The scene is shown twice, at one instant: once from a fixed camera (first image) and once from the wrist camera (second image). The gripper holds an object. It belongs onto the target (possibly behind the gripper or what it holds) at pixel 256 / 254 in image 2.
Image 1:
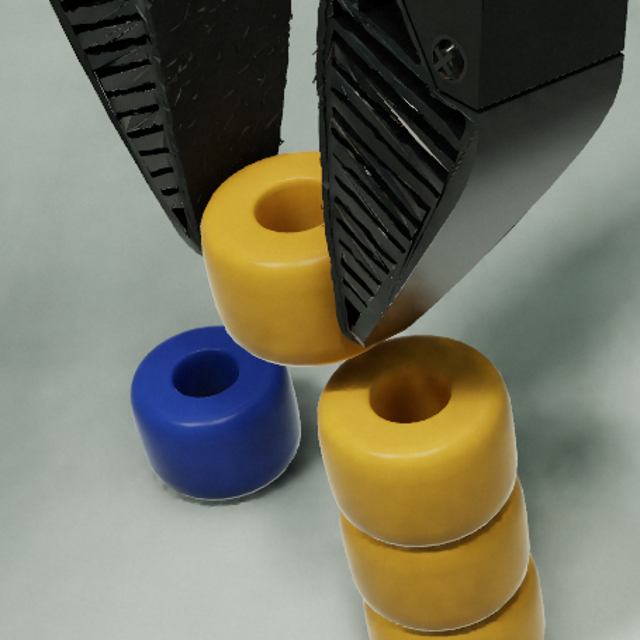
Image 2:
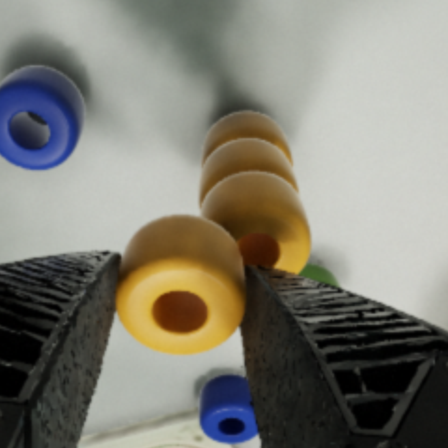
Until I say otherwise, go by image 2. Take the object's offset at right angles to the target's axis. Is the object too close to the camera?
Yes.
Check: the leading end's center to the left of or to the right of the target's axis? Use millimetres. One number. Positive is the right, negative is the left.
-18
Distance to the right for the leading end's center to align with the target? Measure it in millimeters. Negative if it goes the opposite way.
18
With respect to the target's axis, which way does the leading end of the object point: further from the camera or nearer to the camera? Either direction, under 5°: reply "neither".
neither
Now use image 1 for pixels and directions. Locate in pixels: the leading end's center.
(317, 309)
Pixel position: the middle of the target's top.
(409, 392)
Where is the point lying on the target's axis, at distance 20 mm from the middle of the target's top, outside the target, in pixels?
(390, 285)
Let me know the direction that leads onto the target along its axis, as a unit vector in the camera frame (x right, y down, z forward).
[0.08, 0.67, 0.74]
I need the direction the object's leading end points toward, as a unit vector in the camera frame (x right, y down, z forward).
[0.07, 0.68, 0.73]
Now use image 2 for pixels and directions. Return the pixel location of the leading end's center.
(182, 259)
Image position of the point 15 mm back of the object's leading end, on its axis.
(180, 300)
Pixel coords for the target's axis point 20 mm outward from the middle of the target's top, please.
(263, 308)
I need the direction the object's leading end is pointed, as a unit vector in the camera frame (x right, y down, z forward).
[0.05, -0.59, 0.81]
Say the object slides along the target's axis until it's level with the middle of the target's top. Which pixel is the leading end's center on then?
(182, 245)
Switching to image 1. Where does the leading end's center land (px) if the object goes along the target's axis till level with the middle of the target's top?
(324, 339)
